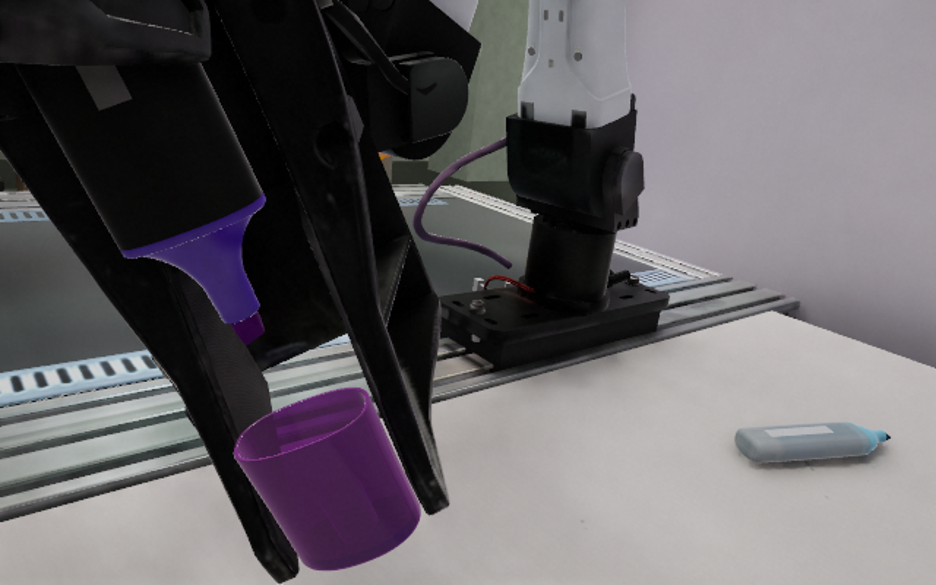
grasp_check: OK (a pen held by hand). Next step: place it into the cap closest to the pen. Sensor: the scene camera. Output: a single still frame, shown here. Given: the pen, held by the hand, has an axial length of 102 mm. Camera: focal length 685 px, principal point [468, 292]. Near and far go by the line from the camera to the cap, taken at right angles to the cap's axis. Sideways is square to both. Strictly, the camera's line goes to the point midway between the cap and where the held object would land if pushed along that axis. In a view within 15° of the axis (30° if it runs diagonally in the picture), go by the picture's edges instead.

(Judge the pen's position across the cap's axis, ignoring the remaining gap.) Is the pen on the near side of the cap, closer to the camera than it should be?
No
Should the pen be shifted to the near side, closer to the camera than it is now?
Yes
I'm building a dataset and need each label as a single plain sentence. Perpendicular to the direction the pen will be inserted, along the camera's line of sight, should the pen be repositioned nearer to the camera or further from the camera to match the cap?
It should be repositioned nearer to the camera.
